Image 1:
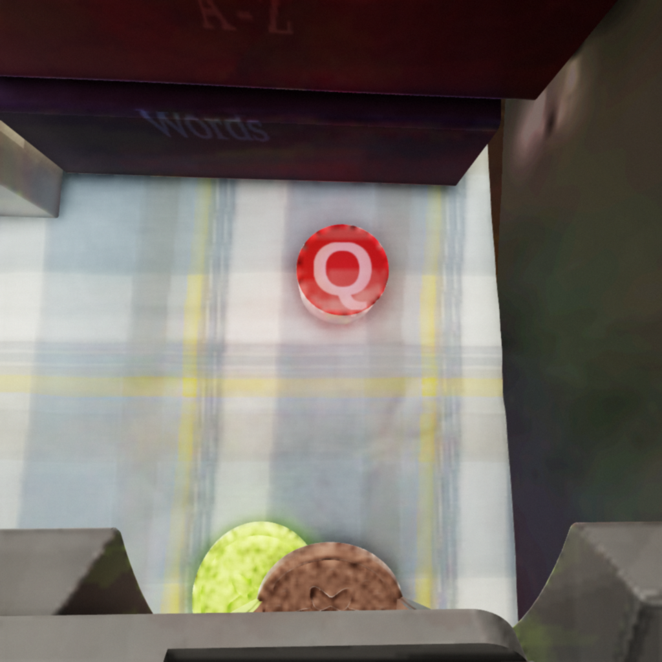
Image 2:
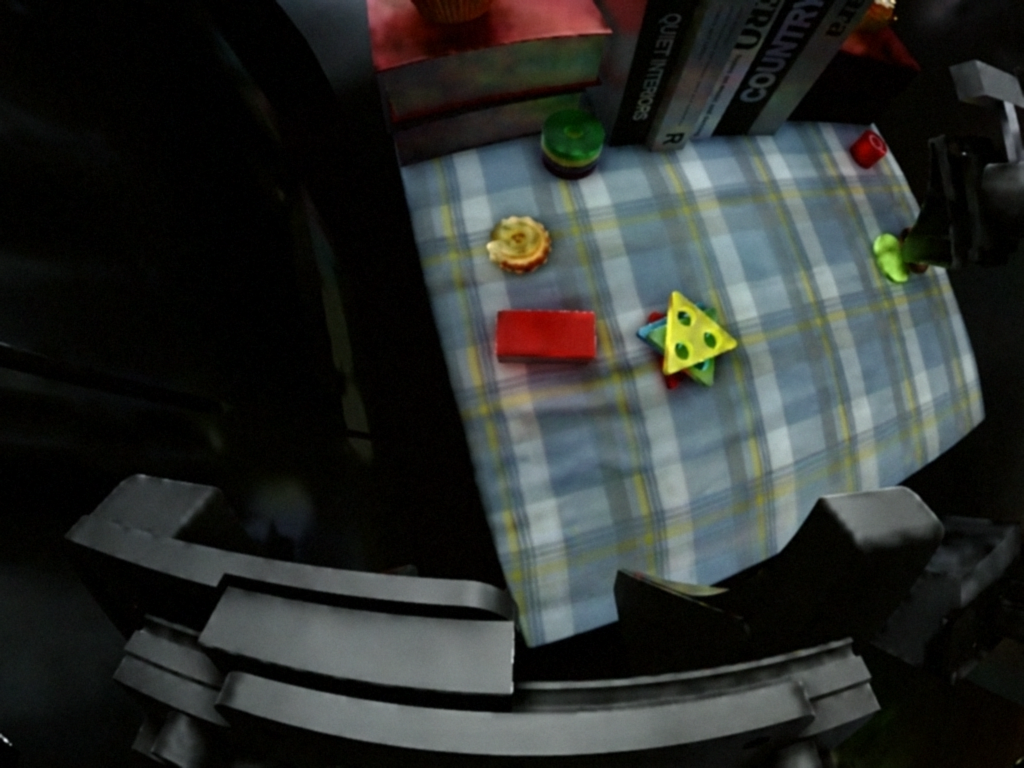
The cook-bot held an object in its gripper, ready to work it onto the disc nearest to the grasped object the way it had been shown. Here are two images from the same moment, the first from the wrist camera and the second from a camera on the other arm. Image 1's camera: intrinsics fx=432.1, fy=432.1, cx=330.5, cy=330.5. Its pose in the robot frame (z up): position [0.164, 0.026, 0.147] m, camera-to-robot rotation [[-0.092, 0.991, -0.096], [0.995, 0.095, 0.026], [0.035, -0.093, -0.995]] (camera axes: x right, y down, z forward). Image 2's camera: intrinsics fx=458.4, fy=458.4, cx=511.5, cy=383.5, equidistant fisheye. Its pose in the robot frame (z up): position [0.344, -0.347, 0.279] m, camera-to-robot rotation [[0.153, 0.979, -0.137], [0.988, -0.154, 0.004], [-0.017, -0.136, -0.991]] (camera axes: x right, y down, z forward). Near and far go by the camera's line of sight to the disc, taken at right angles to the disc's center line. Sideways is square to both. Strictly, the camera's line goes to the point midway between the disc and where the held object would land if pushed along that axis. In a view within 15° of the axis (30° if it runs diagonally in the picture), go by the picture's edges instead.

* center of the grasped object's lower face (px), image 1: (329, 603)
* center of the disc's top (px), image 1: (255, 597)
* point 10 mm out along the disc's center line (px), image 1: (250, 614)
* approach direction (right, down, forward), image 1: [-0.03, 0.09, 1.00]
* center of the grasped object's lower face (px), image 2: (912, 250)
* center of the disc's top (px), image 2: (894, 257)
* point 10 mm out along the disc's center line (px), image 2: (901, 253)
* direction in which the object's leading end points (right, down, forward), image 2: [-0.04, -0.06, 1.00]
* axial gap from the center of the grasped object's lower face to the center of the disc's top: 7 mm
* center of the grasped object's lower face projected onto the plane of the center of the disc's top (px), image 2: (908, 253)
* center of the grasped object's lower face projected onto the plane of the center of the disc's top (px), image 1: (329, 592)

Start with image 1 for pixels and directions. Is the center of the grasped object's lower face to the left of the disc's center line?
no

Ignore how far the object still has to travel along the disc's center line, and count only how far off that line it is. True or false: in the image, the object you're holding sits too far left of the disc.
False

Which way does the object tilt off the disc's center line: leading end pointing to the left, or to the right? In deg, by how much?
2° left

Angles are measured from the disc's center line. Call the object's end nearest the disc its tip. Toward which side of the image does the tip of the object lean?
Left

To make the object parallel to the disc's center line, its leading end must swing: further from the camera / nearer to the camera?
further

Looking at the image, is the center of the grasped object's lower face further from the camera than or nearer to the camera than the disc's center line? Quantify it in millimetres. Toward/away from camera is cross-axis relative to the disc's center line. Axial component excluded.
4 mm nearer
